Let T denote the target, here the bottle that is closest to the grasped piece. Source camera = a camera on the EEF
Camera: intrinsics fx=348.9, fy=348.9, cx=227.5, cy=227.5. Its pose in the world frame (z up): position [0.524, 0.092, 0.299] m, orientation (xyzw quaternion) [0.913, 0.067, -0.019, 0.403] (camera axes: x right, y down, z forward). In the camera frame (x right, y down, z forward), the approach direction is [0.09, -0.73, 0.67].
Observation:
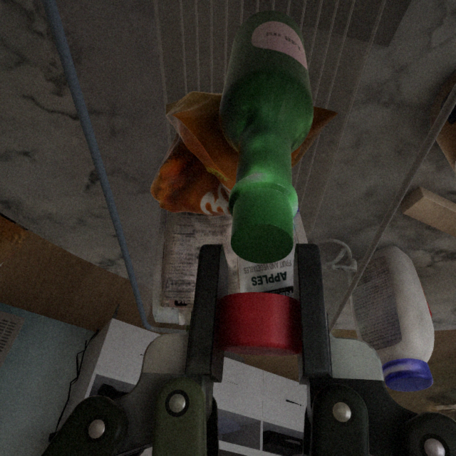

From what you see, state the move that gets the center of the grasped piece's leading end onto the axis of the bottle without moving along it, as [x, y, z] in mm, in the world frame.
[-0.2, 2.3, 0.0]

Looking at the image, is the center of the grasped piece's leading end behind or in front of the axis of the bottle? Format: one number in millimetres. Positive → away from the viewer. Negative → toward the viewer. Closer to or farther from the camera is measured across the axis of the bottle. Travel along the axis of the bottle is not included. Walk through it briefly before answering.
Leading end at (259, 302), bottle at (261, 245)
Gap along the axis ≈ 20.8 mm
Pushed straight on, it lands at (261, 249)
Its miss has a component of 4.3 px away from the viewer
Scale that way ≈ 1.88 px/mm
Offset = 4.3 / 1.88 = 2.3 mm
=> 2.3

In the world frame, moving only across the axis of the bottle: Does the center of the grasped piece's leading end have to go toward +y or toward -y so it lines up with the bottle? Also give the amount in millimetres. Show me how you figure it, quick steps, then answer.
Move to the right ≈ 0.1 mm, along [0.99, 0.16, 0.00]
Move away from the viewer ≈ -2.3 mm, along [0.16, -0.99, 0.00]
y: 0.1 × 0.16 + -2.3 × -0.99 = 2.3 mm
=> 2.3 mm +y

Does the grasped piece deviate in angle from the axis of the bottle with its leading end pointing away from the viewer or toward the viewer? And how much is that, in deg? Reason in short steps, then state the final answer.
Leading end at (259, 302)
10 mm back along its center line: (258, 336)
If it were straight, that would be at (258, 333)
The difference has a component of 4.7 px away from the viewer
At about 1.59 px/mm, that's 4.7 / 1.59 = 3.0 mm
Its tail end leans asin(3.0 / 10) = 17° that way, so its leading end points toward the viewer
=> 17° toward

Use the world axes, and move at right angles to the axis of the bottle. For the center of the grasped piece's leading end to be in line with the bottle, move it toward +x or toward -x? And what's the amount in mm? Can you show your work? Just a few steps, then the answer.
Move to the right ≈ 0.1 mm, along [0.99, 0.16, 0.00]
Move away from the viewer ≈ -2.3 mm, along [0.16, -0.99, 0.00]
x: 0.1 × 0.99 + -2.3 × 0.16 = -0.3 mm
=> 0.3 mm -x

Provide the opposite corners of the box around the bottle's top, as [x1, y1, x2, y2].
[230, 223, 293, 263]

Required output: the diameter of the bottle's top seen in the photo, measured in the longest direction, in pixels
63

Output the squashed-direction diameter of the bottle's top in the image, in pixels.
40

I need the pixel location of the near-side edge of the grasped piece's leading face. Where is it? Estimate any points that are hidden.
(259, 291)

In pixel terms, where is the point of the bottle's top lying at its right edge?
(293, 246)

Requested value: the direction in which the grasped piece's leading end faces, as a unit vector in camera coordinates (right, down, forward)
[0.07, -0.90, 0.43]

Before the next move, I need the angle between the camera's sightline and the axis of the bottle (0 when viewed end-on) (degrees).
50
